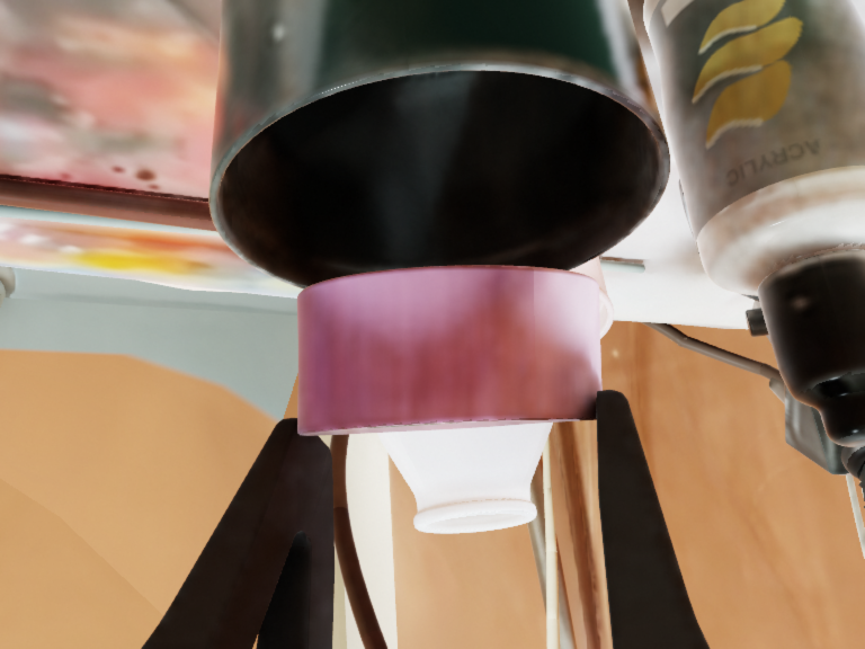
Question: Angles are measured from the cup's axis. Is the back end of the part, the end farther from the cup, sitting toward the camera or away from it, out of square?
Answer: Away from it

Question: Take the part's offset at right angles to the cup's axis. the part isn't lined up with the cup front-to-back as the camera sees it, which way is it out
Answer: back, away from the camera

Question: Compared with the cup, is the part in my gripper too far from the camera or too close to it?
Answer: It's too far from the camera.

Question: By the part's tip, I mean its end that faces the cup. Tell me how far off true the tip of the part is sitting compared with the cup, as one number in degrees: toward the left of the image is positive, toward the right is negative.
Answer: -3°

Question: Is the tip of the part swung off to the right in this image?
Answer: Yes.
